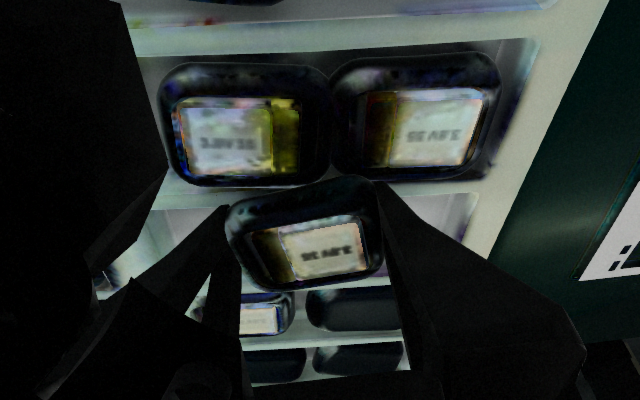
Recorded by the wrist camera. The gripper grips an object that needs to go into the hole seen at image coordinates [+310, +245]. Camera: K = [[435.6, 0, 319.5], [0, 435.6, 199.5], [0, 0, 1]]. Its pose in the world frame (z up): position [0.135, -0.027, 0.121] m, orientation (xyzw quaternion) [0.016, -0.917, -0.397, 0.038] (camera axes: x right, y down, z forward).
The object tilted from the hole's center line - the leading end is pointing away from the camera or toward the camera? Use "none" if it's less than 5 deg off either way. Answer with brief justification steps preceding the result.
If it were straight, the object would be seen about 50° from end-on
It's seen about 48° from end-on
Its rear end leans 50 - 48 = 2° toward the camera, so its leading end points away from the camera
So: none
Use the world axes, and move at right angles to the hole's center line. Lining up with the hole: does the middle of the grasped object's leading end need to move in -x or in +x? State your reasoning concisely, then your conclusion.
Move right ≈ 1.3 mm, along [-1.00, -0.07, 0.00]
Move away from the camera ≈ 21.9 mm, along [-0.07, 1.00, 0.00]
x: 1.3 × -1.0 + 21.9 × -0.07 = -2.8 mm
So: -x
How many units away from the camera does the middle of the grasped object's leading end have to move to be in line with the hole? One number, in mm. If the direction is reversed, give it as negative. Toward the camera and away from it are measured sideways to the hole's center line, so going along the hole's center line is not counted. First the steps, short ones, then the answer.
Leading end at (305, 222), hole at (310, 245)
Gap along the axis ≈ 6.9 mm
Pushed straight in, it lands at (305, 207)
Its miss has a component of 38.4 px toward the camera
Scale that way ≈ 1.75 px/mm
Offset = 38.4 / 1.75 = 21.9 mm
So: 21.9
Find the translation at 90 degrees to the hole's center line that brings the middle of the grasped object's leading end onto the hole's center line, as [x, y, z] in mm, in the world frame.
[-2.9, 21.8, 0.0]
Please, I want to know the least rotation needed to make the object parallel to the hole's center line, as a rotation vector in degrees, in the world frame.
[-2, -1, 0]
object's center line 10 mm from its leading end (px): (306, 246)
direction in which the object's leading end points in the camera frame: [-0.05, -0.71, 0.71]
